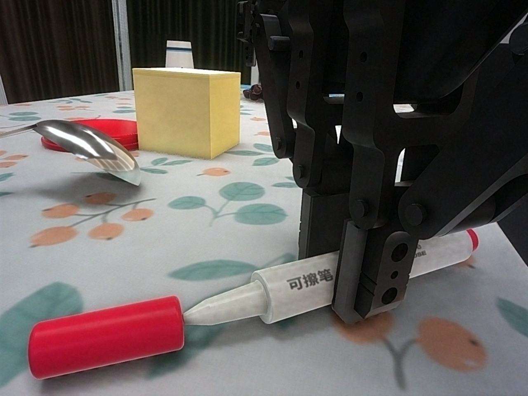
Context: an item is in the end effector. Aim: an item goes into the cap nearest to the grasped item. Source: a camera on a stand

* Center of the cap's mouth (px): (180, 321)
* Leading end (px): (182, 319)
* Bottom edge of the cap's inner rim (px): (183, 344)
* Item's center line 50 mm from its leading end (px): (320, 280)
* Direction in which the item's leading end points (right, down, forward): [-0.90, 0.14, -0.40]

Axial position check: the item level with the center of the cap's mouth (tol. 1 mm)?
Yes
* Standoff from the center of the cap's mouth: 0.7 mm
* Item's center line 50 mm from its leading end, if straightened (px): (326, 289)
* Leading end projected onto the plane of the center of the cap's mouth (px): (180, 319)

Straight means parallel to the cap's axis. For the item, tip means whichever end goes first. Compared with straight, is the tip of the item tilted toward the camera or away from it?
The tip is tilted 2° toward the camera.

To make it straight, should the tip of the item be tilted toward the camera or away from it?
The tip should be tilted 2° away from the camera.

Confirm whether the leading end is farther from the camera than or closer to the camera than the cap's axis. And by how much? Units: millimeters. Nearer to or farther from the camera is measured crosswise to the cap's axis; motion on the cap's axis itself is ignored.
Unclear from this view: probably between 10.0 mm closer and 5.0 mm farther. I'd look again from closer, or from another side.

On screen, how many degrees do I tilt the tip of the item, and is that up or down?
4°, up

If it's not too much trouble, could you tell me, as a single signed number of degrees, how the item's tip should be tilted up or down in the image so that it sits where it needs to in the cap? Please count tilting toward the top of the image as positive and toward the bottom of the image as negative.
+4°
